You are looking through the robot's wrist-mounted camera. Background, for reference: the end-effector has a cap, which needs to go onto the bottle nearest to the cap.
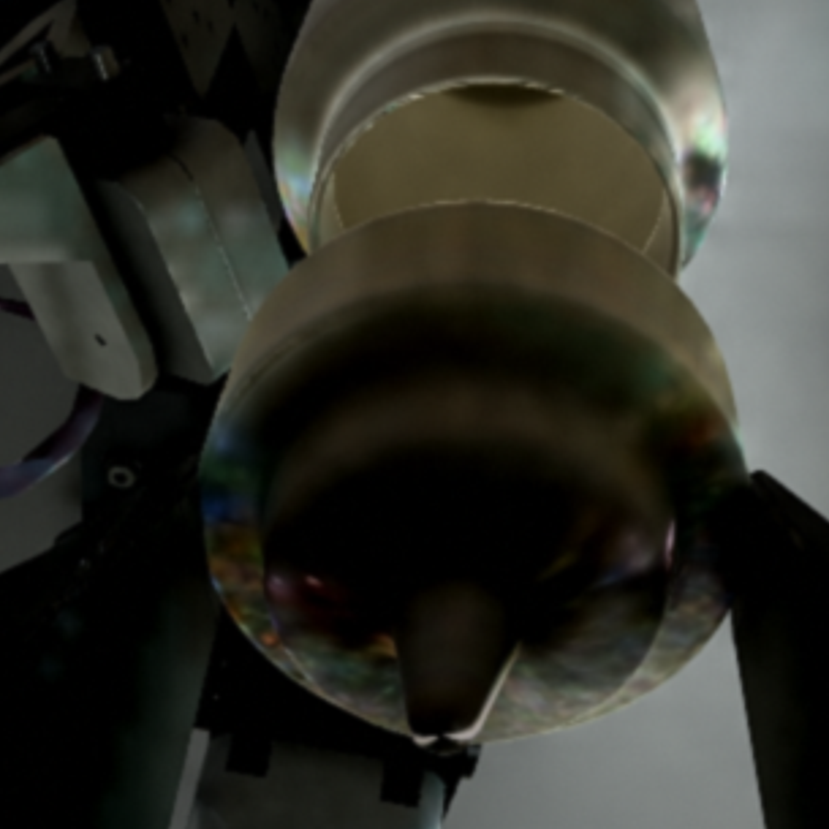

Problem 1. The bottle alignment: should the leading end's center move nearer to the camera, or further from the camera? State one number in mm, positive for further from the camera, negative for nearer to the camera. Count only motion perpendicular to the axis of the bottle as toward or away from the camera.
-3.4
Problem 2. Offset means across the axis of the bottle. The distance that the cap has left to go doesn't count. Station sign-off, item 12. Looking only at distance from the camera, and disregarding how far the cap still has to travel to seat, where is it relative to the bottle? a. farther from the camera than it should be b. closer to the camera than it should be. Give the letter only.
a
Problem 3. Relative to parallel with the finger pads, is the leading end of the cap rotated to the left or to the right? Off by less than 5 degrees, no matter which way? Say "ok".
ok
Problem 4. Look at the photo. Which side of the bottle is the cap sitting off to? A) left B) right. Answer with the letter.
A
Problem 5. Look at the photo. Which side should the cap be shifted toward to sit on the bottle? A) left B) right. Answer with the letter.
B
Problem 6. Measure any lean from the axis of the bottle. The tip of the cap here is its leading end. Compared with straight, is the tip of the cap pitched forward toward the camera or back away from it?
The tip is pitched back away from the camera.
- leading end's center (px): (478, 427)
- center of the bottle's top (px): (494, 250)
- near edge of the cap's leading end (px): (490, 197)
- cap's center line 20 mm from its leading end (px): (471, 533)
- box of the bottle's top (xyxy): [306, 73, 685, 402]
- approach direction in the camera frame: [0.05, -0.53, 0.84]
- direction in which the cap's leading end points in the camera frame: [0.05, -0.46, 0.89]
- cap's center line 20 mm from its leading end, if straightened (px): (472, 547)
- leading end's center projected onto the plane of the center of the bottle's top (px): (487, 271)
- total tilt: 5 degrees
